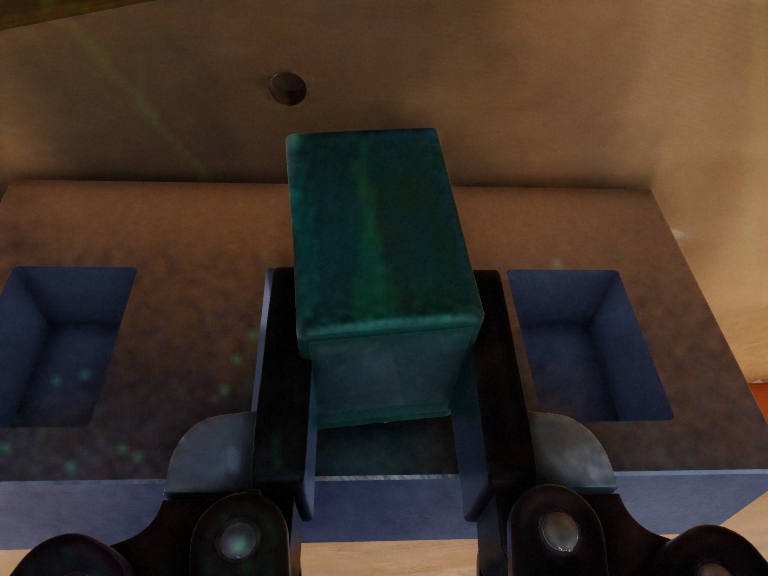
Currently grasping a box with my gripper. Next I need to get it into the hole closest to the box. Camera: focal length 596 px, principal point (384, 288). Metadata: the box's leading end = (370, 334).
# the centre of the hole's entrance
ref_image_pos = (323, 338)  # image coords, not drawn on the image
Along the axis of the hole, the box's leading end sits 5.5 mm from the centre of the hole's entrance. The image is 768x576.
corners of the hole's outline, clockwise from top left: (266, 267), (384, 268), (392, 423), (248, 425)
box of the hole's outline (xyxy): [248, 267, 392, 425]
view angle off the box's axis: 30 deg
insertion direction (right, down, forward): [-0.05, 0.65, 0.76]
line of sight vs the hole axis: 36 deg
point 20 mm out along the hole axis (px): (321, 279)
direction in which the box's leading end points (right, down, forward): [-0.04, 0.57, 0.82]
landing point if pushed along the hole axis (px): (369, 349)
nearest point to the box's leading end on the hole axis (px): (323, 323)
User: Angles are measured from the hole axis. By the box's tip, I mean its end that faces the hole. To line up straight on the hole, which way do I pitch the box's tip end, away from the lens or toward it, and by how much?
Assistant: Toward the lens, 5°
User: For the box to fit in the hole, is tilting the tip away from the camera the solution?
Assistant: No
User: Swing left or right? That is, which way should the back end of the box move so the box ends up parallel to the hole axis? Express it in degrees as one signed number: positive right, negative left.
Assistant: 1
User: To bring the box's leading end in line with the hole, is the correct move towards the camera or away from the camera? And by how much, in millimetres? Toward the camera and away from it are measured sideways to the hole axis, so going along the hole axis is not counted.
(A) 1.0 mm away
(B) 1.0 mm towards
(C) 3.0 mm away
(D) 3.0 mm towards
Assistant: C
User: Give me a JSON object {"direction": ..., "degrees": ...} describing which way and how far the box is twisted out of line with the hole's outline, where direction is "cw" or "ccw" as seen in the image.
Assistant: {"direction": "ccw", "degrees": 5}
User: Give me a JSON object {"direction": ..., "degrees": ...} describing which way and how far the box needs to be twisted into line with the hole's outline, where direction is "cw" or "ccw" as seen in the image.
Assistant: {"direction": "cw", "degrees": 5}
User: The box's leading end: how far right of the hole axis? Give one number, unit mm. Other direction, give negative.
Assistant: 10.1
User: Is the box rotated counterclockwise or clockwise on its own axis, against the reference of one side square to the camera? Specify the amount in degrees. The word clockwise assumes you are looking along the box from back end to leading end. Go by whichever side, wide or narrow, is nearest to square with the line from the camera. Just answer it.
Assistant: counterclockwise, 9 deg
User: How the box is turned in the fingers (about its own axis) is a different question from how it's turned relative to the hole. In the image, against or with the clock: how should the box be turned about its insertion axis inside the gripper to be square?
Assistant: with the clock
